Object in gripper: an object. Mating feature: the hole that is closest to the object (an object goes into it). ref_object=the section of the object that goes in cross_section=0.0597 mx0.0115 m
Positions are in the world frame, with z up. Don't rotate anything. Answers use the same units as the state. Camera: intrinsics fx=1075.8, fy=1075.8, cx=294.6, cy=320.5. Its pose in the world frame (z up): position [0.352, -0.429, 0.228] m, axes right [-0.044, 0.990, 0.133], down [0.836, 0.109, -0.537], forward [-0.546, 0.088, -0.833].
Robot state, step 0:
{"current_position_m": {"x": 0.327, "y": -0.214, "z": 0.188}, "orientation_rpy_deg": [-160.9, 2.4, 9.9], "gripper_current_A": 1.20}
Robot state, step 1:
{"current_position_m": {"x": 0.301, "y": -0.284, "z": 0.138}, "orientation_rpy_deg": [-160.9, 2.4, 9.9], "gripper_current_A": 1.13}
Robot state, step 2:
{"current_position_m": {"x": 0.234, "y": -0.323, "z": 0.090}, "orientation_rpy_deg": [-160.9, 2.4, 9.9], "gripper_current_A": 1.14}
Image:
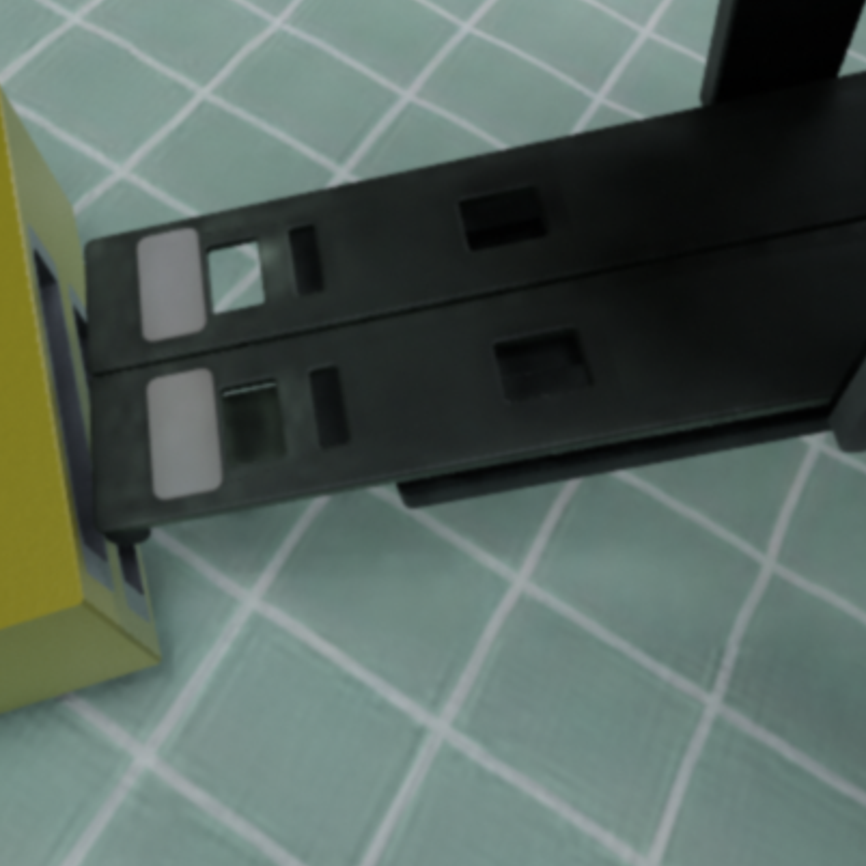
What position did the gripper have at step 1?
{"x": 0.301, "y": -0.284, "z": 0.138}
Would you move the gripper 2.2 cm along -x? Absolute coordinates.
{"x": 0.212, "y": -0.323, "z": 0.090}
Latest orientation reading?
[-160.9, 2.4, 9.9]
